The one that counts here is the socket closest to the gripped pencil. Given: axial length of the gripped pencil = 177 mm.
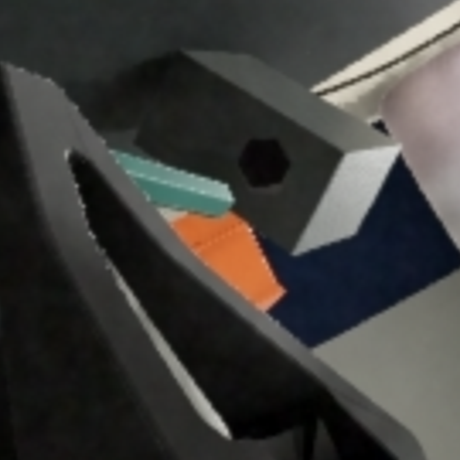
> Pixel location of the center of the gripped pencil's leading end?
(218, 201)

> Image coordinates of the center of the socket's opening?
(263, 164)

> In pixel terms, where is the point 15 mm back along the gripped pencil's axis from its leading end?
(182, 192)

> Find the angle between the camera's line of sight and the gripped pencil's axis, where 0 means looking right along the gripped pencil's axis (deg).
27

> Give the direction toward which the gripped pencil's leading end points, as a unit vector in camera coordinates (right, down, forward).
[0.46, 0.31, 0.83]

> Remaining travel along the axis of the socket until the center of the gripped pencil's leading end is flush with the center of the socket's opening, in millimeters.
23.6 mm

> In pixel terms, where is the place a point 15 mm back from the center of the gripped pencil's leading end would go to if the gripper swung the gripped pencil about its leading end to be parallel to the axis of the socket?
(177, 209)

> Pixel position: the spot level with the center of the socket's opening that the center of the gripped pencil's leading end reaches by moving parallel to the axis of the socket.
(272, 191)

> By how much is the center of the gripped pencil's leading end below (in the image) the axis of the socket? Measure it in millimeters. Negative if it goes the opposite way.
+6.3

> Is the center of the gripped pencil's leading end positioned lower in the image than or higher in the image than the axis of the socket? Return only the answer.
lower

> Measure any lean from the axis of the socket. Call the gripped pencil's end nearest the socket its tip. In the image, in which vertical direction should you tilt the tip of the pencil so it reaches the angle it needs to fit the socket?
Up

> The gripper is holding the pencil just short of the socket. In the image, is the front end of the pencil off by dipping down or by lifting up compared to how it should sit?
down

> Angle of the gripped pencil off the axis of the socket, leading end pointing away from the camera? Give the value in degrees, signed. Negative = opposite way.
+5

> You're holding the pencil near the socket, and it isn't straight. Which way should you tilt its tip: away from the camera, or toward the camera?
toward

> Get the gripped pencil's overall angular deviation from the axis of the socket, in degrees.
13
